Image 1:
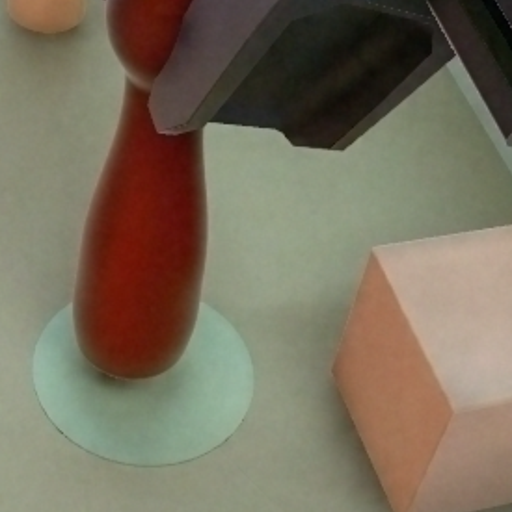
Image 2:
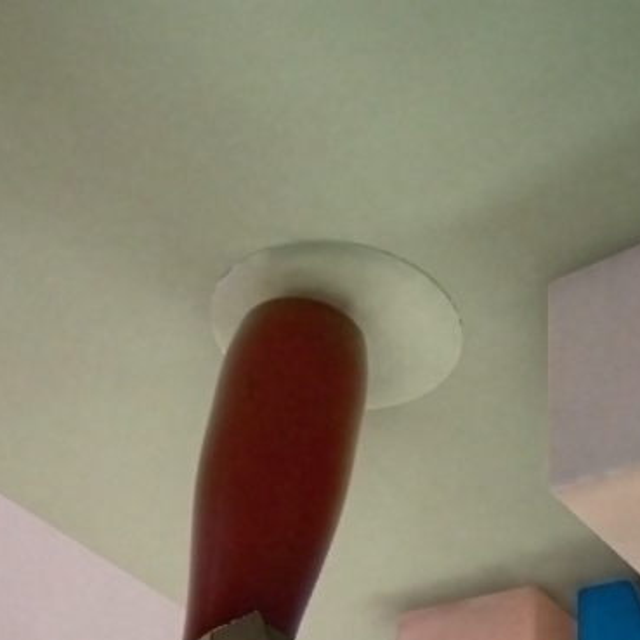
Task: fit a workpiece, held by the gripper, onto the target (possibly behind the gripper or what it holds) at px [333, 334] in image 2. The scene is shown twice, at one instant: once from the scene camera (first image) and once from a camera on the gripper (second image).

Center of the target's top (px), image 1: [144, 369]
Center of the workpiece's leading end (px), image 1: [130, 338]
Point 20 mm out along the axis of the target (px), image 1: [158, 286]
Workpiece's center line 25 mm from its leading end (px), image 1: [146, 225]
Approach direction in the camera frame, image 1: [-0.13, 0.67, 0.73]
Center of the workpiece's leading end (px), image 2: [303, 338]
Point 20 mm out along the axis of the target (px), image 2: [312, 458]
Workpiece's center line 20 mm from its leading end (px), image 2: [276, 462]
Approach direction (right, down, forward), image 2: [0.17, -0.76, 0.63]
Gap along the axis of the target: 3.1 mm
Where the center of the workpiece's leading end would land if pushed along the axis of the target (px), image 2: [306, 321]
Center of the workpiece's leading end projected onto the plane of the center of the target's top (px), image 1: [128, 350]
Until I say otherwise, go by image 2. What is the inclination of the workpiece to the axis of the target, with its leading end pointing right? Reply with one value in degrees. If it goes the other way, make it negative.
1
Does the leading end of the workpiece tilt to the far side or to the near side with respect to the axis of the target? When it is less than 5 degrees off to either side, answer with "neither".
neither
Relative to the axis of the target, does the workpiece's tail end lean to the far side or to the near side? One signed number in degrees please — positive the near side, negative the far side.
1
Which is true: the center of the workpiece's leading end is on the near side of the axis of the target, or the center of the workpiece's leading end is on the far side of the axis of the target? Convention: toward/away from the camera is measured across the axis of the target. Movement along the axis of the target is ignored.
Near side
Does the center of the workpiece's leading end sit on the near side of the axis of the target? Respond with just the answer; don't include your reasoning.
Yes
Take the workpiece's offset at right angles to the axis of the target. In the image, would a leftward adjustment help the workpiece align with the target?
No
